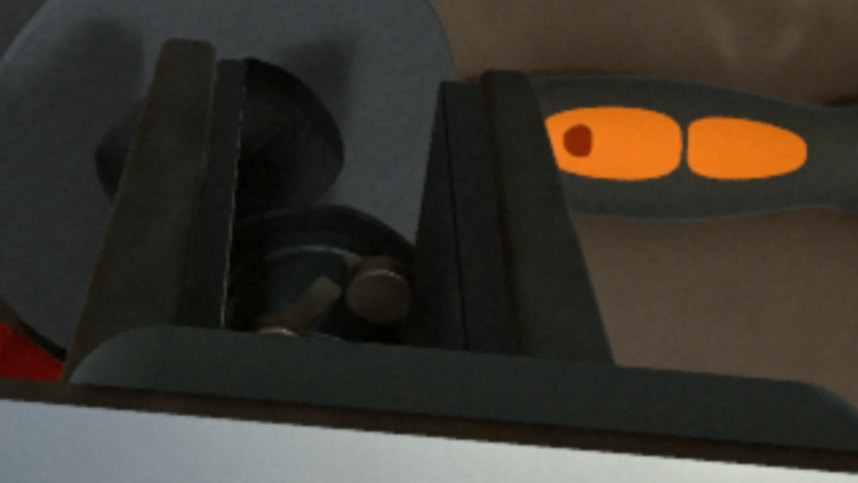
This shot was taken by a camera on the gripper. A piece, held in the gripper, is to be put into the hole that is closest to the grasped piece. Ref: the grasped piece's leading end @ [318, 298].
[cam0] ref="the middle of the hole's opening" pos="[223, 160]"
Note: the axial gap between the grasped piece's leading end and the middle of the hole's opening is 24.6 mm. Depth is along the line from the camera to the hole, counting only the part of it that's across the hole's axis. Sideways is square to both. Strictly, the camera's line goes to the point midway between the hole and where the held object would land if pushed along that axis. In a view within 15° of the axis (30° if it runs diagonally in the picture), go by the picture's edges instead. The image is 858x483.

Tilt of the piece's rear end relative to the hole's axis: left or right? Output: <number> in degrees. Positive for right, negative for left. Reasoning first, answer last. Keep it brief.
Leading end at [318, 298]
10 mm back along its center line: [311, 373]
If it were straight, that would be at [362, 363]
The difference has a component of 47.4 px left
At about 11.91 px/mm, that's 47.4 / 11.91 = 4.0 mm
Its rear end leans asin(4.0 / 10) = 24° that way, so its leading end points right
Final answer: -24
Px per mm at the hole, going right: 10.2
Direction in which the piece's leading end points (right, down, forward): [0.06, -0.61, 0.79]
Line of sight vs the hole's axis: 36°
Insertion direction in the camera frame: [-0.37, -0.53, 0.76]
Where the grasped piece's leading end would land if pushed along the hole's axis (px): [225, 162]
